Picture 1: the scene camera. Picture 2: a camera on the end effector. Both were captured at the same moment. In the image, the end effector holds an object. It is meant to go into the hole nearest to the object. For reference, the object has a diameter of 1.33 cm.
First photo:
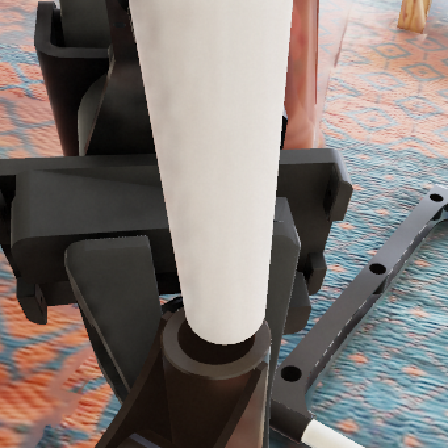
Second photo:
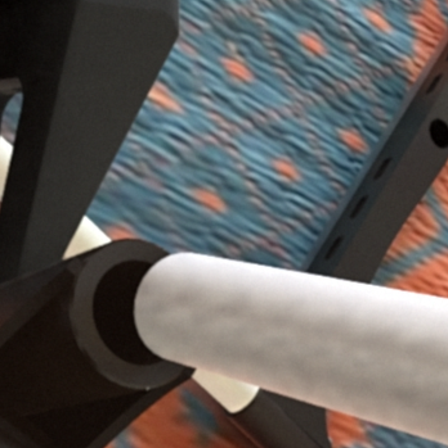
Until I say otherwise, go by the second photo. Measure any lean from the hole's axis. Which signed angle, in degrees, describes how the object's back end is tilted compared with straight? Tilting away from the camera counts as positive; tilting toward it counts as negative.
-7°
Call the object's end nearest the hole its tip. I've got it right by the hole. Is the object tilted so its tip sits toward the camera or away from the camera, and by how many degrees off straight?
Tip away from the camera, 7°
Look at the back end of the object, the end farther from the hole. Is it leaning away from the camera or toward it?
Toward it
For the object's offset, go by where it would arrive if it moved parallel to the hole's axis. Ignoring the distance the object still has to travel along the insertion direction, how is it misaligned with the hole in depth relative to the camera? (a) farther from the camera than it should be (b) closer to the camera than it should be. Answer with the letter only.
a
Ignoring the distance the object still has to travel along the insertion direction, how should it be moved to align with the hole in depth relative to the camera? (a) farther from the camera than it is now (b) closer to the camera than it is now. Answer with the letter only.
b
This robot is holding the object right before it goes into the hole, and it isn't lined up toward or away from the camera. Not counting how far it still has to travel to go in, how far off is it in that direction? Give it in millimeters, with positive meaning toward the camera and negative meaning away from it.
-1.3 mm
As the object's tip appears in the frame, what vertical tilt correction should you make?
Tip tilted down
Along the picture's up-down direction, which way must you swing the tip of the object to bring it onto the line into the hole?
Downward
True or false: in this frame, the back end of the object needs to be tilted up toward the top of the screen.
True
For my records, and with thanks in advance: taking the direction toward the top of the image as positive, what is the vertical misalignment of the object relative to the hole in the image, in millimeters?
-0.9 mm
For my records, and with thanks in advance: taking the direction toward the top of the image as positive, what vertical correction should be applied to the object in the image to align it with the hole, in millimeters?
+0.9 mm
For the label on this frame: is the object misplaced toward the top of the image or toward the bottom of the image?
Bottom
